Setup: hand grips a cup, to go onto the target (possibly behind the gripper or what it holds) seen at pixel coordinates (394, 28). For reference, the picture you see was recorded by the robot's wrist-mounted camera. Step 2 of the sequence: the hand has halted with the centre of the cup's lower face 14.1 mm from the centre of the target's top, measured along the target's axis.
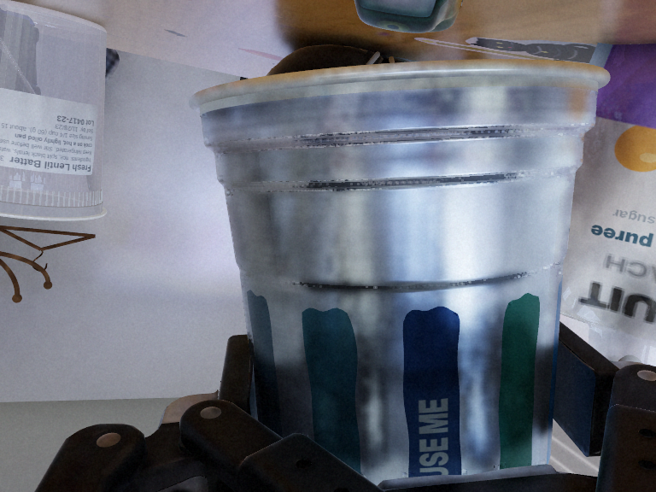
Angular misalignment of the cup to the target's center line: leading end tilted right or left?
left
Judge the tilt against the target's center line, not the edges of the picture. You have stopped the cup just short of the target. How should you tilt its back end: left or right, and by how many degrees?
Left, 13°
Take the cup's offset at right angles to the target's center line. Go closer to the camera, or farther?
Closer.
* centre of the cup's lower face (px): [390, 91]
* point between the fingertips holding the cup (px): [385, 343]
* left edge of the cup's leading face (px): [197, 101]
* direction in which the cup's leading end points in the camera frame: [-0.05, -0.99, -0.15]
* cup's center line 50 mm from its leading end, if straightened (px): [351, 287]
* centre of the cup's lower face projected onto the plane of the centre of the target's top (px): [402, 31]
